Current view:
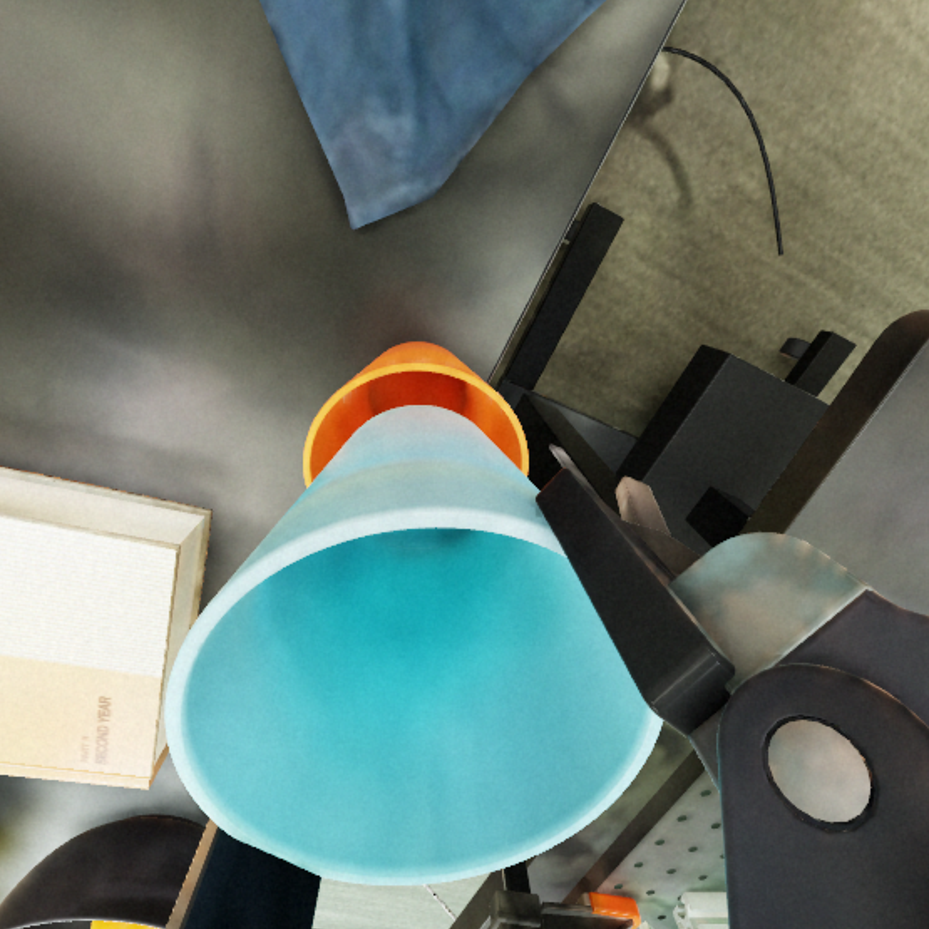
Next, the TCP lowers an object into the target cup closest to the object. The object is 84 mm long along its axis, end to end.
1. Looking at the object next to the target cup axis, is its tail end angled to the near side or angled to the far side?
Near side
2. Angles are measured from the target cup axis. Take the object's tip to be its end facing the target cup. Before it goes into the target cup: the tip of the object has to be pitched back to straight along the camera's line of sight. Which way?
Toward the lens
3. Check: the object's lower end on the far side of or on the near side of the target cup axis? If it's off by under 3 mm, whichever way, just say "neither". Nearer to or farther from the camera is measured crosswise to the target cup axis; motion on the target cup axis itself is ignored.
neither
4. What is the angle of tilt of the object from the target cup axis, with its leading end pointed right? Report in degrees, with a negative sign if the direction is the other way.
-1
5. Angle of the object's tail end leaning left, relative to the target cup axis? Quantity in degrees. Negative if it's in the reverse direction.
-1
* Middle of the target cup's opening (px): (417, 472)
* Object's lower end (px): (418, 480)
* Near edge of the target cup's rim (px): (417, 370)
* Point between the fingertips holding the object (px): (422, 628)
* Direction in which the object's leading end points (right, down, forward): [-0.08, -0.30, 0.95]
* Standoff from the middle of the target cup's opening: 4.4 mm
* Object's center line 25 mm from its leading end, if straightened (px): (418, 525)
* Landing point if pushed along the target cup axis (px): (418, 474)
